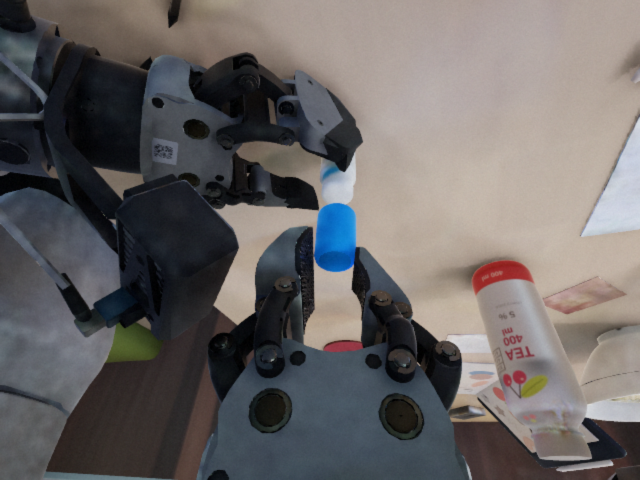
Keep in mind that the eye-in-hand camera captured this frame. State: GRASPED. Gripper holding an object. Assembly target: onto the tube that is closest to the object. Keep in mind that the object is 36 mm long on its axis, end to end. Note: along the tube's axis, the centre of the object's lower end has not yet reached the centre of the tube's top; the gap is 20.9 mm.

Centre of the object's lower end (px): (336, 217)
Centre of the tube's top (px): (337, 195)
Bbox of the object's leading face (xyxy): [317, 202, 356, 230]
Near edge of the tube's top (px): (337, 183)
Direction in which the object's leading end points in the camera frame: [0.06, -0.74, 0.67]
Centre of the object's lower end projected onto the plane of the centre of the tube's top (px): (337, 195)
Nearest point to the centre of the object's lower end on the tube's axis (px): (336, 217)
